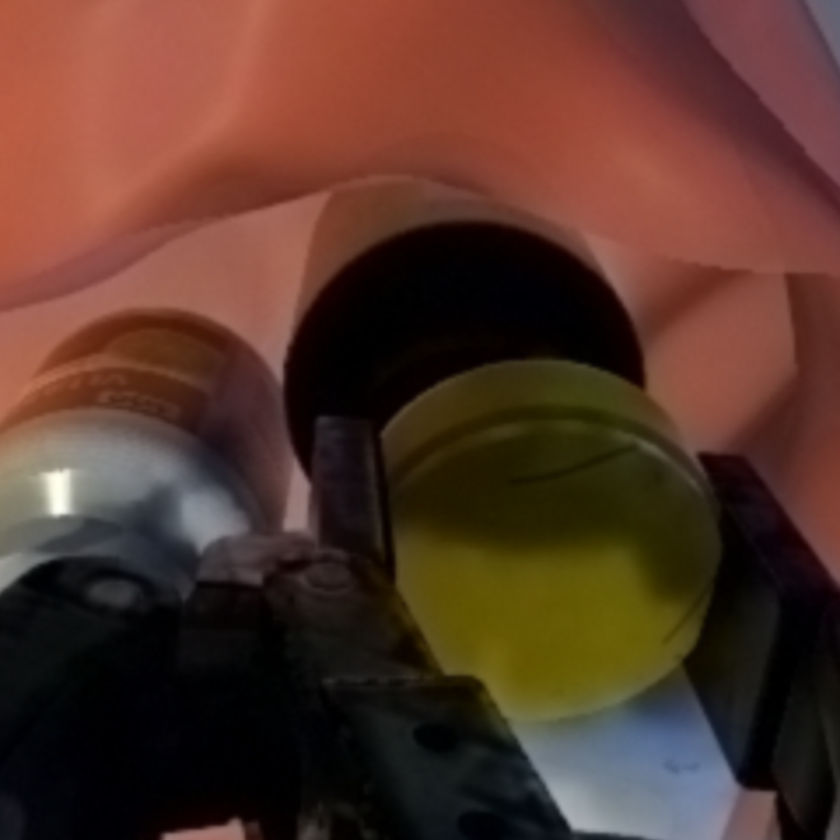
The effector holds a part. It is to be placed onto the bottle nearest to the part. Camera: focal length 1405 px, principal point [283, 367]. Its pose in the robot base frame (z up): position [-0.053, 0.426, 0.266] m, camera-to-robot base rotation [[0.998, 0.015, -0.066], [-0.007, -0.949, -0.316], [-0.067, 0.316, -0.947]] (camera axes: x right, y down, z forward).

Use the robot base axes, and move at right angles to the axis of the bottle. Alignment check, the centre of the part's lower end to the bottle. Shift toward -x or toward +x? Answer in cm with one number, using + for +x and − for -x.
-0.6
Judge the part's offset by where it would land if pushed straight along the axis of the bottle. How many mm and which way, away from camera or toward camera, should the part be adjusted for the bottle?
4 mm toward the camera.
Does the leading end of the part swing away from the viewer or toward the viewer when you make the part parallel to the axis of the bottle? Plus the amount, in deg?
Away, 11°
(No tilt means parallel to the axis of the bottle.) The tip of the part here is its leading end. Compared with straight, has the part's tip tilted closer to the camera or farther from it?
Closer to the camera.
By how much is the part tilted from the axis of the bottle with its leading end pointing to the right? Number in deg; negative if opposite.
0
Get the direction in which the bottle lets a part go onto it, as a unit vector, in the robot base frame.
[0.00, 0.00, -1.00]
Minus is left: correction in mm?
-5 mm
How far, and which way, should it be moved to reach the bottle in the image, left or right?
5 mm left
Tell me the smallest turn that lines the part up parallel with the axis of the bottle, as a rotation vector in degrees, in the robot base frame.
[-10, -2, 0]
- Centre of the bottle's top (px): [474, 472]
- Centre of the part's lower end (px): [525, 509]
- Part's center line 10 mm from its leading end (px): [536, 561]
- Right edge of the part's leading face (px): [698, 478]
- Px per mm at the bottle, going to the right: 8.4
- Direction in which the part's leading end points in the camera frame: [0.03, -0.48, 0.88]
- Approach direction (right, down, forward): [0.07, -0.32, 0.95]
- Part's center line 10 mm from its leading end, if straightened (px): [534, 546]
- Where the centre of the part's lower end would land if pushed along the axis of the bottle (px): [521, 493]
